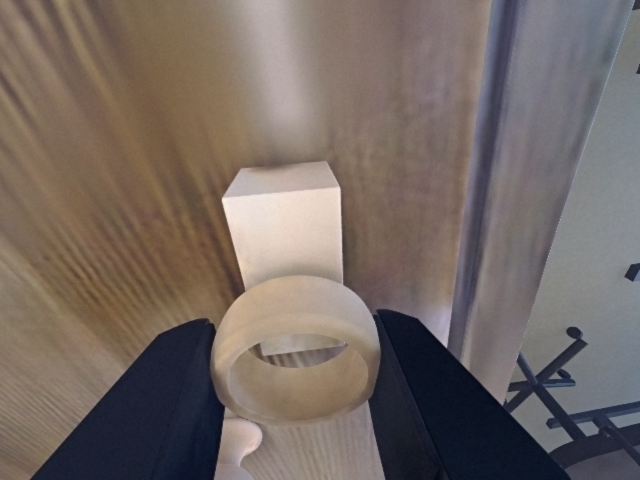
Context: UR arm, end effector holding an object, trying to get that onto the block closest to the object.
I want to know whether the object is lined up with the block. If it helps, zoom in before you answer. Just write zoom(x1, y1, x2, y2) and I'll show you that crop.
zoom(90, 40, 450, 400)
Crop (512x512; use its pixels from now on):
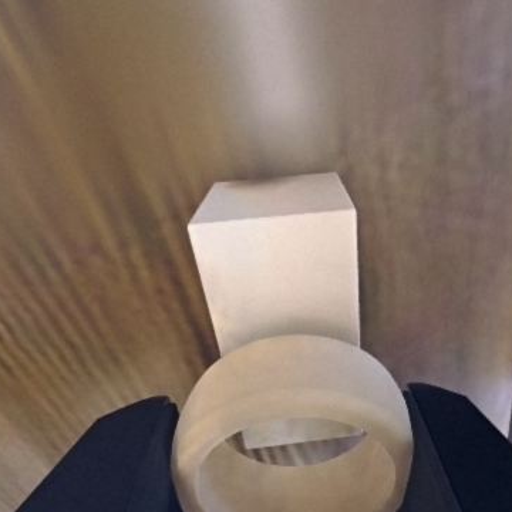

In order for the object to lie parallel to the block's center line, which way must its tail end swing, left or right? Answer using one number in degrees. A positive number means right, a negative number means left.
1

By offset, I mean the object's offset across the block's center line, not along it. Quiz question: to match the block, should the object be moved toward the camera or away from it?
Toward it

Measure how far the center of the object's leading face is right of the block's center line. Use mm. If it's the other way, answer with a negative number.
0.7

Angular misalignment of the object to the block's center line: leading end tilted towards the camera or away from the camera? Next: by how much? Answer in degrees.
0°

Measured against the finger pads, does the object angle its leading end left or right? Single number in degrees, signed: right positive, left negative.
1
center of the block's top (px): [291, 351]
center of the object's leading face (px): [296, 413]
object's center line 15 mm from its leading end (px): [297, 485]
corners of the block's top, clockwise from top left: [185, 224], [360, 209], [363, 436], [243, 450]
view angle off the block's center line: 39°
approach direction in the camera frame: [-0.10, -0.49, 0.87]
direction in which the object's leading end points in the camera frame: [-0.08, -0.49, 0.87]
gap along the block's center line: 9.8 mm
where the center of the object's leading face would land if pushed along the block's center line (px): [295, 379]
